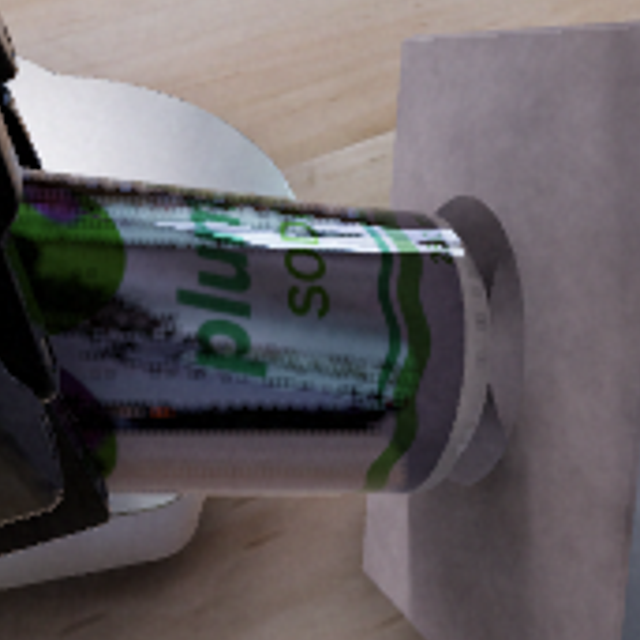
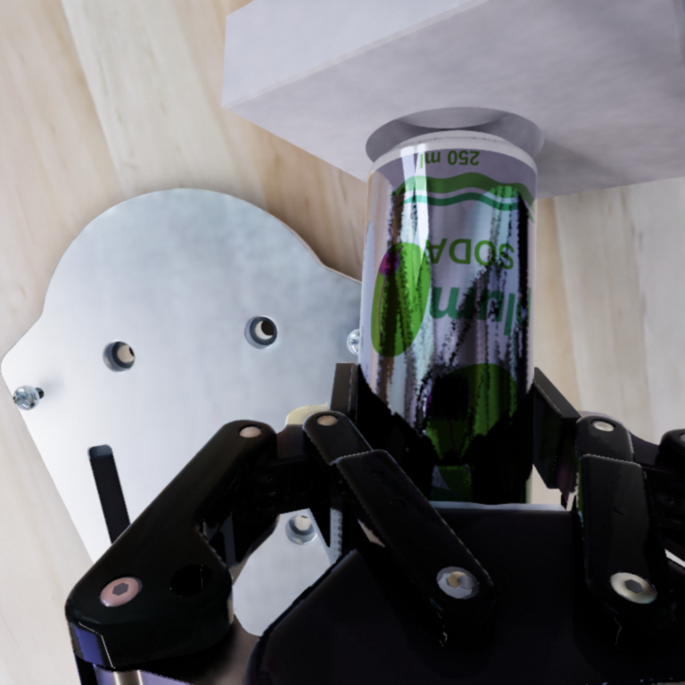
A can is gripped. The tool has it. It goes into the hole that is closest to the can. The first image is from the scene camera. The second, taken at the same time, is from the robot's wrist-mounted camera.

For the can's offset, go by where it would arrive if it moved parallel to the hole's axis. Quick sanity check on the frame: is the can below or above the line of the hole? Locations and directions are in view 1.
Below
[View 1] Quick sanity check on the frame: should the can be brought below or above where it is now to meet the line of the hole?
Above
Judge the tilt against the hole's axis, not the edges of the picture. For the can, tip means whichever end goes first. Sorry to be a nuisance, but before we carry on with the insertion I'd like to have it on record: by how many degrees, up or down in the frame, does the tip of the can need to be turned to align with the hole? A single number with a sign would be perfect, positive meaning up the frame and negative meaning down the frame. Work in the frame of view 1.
+2.9°
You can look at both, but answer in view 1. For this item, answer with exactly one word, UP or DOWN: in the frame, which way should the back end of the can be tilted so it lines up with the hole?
DOWN
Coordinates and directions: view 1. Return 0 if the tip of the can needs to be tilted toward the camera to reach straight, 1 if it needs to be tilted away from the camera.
0
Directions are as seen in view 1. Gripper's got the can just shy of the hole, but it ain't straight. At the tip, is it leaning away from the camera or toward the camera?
Away
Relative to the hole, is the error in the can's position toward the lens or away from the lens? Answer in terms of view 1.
Away from the lens
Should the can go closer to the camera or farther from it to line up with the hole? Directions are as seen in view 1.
Closer
